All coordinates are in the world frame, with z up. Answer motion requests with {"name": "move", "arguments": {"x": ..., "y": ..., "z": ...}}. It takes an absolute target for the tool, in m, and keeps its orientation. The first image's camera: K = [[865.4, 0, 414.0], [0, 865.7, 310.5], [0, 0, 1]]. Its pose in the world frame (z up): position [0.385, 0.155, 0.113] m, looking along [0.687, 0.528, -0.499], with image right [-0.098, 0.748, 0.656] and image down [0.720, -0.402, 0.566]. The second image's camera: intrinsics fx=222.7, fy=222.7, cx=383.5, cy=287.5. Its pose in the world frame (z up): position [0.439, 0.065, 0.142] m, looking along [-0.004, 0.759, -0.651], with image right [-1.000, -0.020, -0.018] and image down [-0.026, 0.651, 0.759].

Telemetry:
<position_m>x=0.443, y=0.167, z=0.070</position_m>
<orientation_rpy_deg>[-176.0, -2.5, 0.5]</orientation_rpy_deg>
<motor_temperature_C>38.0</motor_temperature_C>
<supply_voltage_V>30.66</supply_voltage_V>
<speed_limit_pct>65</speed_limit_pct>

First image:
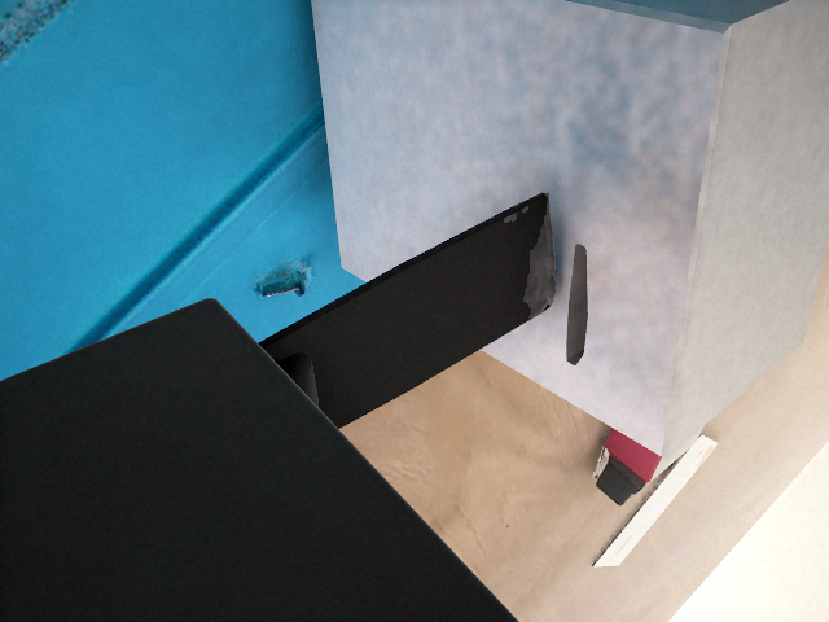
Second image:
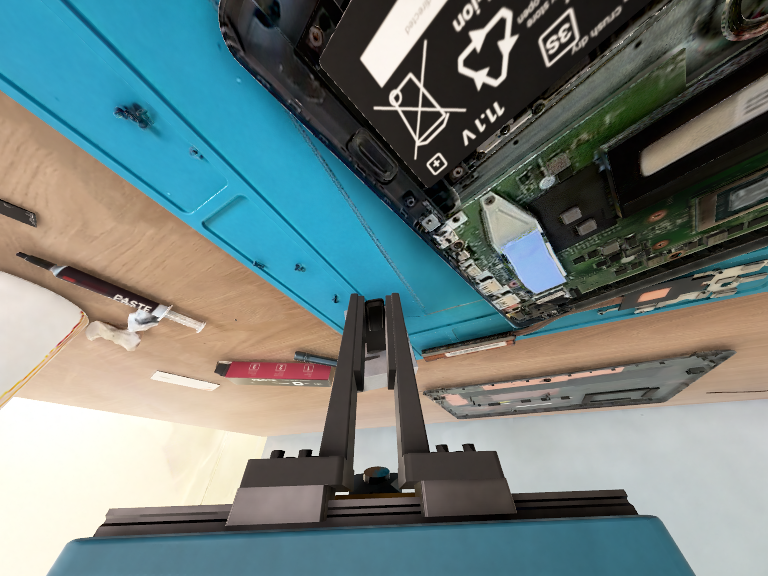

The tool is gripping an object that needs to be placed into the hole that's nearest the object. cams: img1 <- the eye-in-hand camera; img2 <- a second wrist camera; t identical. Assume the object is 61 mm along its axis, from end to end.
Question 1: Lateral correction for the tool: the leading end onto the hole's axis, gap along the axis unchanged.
{"name": "move", "arguments": {"x": 0.448, "y": 0.167, "z": 0.074}}

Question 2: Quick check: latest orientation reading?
[-176.0, -2.5, 0.5]
